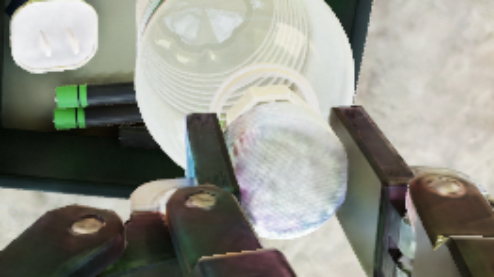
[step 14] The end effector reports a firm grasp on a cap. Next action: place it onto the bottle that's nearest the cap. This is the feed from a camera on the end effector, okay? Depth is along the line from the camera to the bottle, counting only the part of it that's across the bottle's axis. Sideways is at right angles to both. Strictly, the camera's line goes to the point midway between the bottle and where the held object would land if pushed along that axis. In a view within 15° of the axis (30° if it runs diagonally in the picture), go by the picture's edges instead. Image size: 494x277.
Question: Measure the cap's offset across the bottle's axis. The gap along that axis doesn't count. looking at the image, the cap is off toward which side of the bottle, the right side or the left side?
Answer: the left side

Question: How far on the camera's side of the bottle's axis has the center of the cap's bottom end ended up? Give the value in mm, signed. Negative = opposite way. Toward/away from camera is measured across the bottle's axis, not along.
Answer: +2.2

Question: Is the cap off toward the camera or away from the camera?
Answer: toward the camera

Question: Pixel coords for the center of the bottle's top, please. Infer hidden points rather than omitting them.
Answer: (273, 135)

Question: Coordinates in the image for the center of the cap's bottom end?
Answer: (275, 162)

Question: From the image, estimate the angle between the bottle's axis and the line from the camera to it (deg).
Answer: 21

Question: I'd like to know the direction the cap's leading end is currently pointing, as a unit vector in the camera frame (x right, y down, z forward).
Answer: [-0.06, -0.33, 0.94]

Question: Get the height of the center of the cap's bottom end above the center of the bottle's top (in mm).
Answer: 20.0

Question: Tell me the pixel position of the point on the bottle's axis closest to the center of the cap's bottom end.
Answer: (290, 166)

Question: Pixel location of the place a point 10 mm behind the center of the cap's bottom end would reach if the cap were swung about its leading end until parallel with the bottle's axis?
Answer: (284, 180)

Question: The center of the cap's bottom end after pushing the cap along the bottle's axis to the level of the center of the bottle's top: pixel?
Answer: (260, 132)
